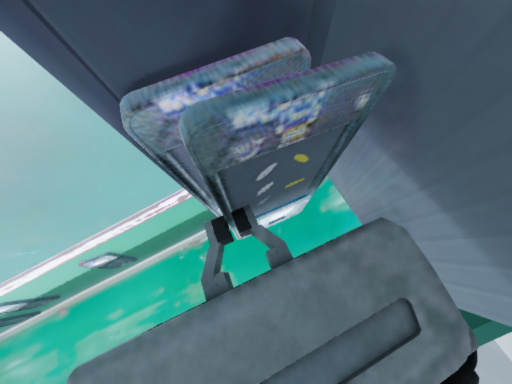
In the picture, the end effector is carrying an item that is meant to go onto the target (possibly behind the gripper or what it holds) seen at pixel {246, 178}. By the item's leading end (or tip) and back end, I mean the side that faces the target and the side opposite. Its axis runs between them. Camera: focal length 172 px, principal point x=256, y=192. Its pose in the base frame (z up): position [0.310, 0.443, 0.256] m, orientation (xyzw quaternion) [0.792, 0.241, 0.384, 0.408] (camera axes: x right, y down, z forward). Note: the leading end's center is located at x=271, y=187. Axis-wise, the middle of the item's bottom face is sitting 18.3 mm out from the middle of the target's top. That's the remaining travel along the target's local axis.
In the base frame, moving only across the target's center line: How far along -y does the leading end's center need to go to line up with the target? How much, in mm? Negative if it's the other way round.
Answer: 14.6
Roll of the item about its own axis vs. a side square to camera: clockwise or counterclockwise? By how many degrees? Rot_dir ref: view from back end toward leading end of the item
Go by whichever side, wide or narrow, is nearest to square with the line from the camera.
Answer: clockwise, 16°
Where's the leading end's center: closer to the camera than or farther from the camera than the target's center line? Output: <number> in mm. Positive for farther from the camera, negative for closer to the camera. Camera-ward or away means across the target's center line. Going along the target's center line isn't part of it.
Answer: -1.5
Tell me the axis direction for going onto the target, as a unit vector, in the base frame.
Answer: [0.00, 0.00, -1.00]
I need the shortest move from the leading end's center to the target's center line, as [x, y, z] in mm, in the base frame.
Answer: [-5.8, -14.6, 0.0]
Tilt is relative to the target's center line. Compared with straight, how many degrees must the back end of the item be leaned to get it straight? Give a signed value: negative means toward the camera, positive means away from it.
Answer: +2°
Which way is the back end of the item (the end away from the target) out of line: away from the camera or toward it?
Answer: Toward it
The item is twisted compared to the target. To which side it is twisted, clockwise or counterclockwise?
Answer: Clockwise
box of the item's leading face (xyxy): [167, 44, 388, 233]
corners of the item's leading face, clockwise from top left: x=167, y=108, x=388, y=44, x=296, y=206, x=234, y=233
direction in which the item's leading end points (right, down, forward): [-0.41, -0.82, 0.40]
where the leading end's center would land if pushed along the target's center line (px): x=262, y=169
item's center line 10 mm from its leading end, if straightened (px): x=277, y=198
